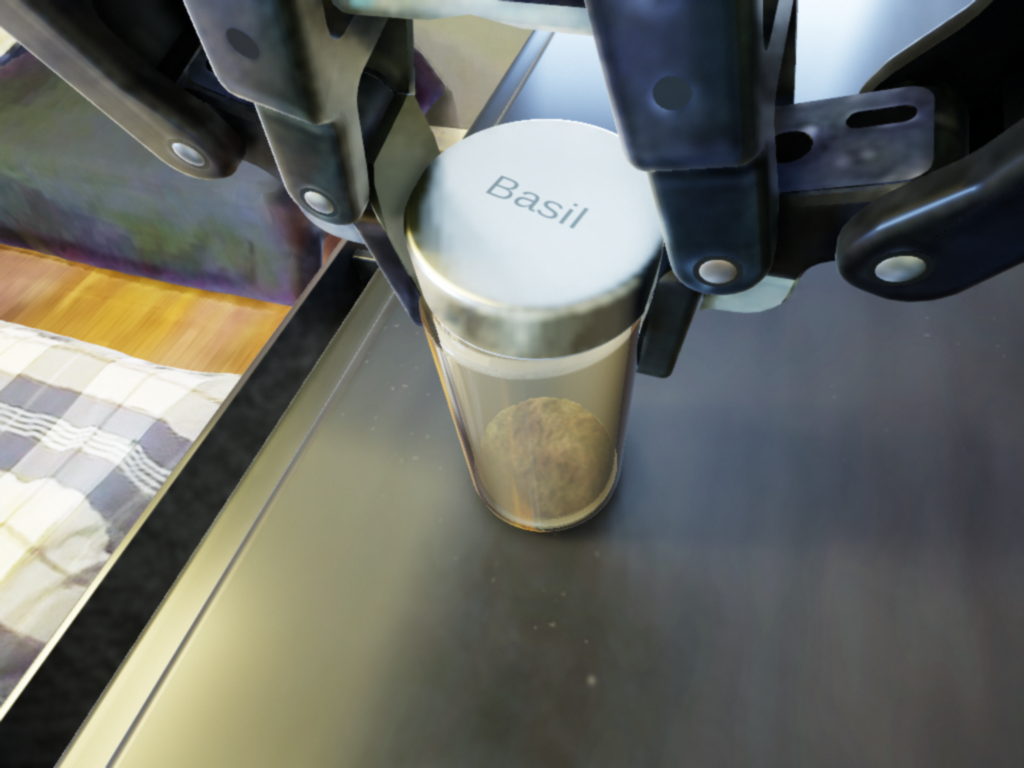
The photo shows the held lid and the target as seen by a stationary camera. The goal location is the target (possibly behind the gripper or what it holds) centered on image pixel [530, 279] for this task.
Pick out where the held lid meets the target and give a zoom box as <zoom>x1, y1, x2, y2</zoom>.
<zoom>290, 0, 770, 480</zoom>
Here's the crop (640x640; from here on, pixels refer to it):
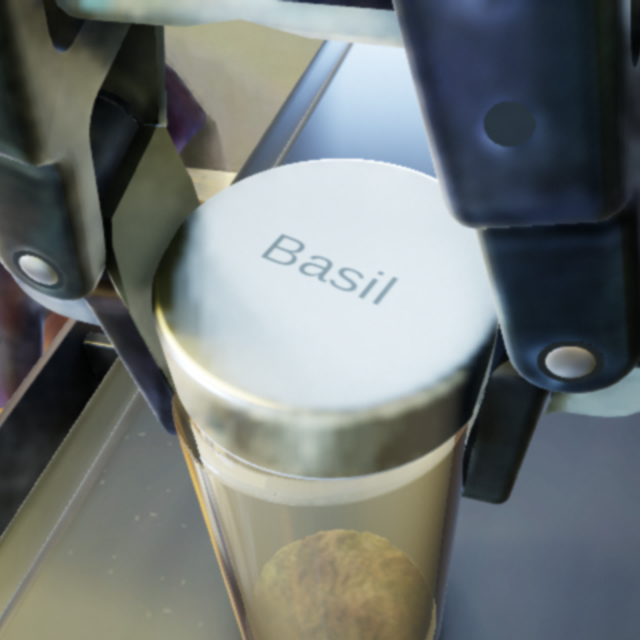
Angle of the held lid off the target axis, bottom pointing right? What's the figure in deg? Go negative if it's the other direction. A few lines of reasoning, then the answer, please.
Bottom at [331, 346]
10 mm back along its center line: [329, 292]
If it were straight, that would be at [328, 286]
The difference has a component of 0.8 px right
At about 7.92 px/mm, that's 0.8 / 7.92 = 0.1 mm
Its top leans asin(0.1 / 10) = 1° that way, so its bottom points left
=> -1
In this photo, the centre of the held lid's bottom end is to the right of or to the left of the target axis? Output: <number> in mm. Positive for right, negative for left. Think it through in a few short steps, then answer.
Bottom at [331, 346], target at [321, 372]
Gap along the axis ≈ 4.3 mm
Pushed straight on, it lands at [333, 369]
Its miss has a component of 12.5 px right
Scale that way ≈ 7.04 px/mm
Offset = 12.5 / 7.04 = 1.8 mm
=> 1.8
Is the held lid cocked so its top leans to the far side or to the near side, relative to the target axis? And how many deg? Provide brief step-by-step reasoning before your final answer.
If it were straight, the held lid would be seen about 48° from end-on
It's seen about 42° from end-on
Its top leans 48 - 42 = 6° to the near side, so its bottom points to the far side
=> 6° to the near side
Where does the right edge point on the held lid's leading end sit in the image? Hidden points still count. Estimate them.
[493, 334]
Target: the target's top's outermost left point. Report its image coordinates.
[171, 383]
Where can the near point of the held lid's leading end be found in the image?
[342, 482]
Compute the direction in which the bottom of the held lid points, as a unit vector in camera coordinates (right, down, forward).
[0.07, 0.50, 0.87]
